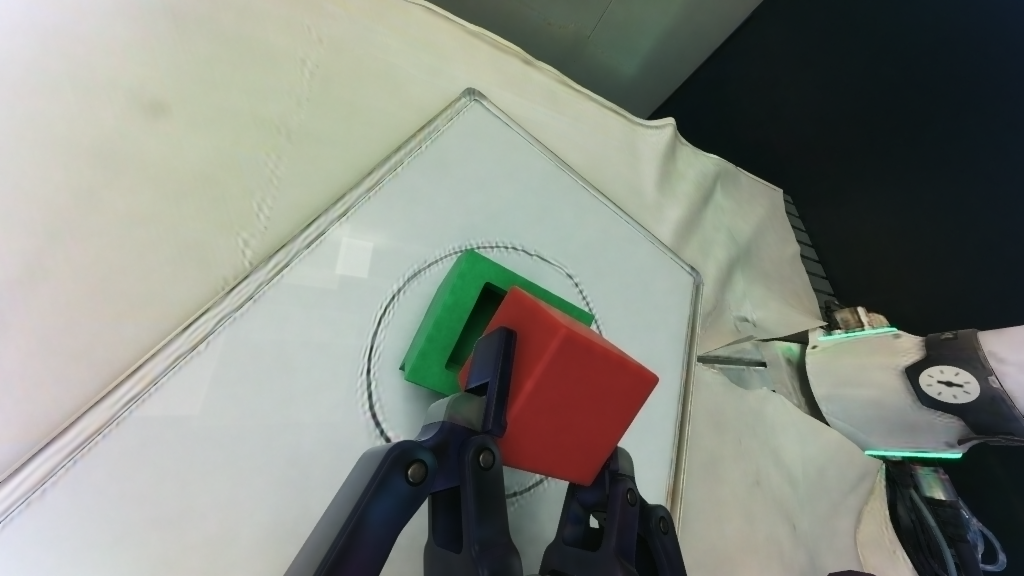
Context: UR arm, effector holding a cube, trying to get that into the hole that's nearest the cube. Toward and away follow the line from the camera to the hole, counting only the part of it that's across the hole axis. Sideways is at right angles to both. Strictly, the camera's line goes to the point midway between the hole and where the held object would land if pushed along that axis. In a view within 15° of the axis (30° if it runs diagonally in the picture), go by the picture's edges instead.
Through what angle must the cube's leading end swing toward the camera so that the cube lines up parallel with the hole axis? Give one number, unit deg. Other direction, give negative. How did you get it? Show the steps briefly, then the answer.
Leading end at (525, 350)
50 mm back along its center line: (579, 417)
If it were straight, that would be at (580, 379)
The difference has a component of 18.9 px away from the camera
At about 2.54 px/mm, that's 18.9 / 2.54 = 7.4 mm
Its tail end leans asin(7.4 / 50) = 9° that way, so its leading end points toward the camera
Answer: -9
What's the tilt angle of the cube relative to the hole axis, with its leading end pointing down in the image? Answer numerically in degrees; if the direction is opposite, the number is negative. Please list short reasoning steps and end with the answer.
Leading end at (525, 350)
50 mm back along its center line: (579, 417)
If it were straight, that would be at (580, 379)
The difference has a component of 34.6 px down in the image
At about 3.03 px/mm, that's 34.6 / 3.03 = 11.4 mm
Its tail end leans asin(11.4 / 50) = 13° that way, so its leading end points up in the image
Answer: -13
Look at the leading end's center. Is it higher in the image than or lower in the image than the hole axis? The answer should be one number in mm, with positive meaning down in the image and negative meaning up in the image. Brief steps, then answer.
Leading end at (525, 350), hole at (506, 342)
Gap along the axis ≈ 25.4 mm
Pushed straight in, it lands at (509, 341)
Its miss has a component of 2.4 px up in the image
Scale that way ≈ 1.79 px/mm
Offset = 2.4 / 1.79 = 1.3 mm
Answer: -1.3
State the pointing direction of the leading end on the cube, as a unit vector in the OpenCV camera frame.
[-0.32, -0.27, 0.91]
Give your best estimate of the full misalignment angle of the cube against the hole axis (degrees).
16°
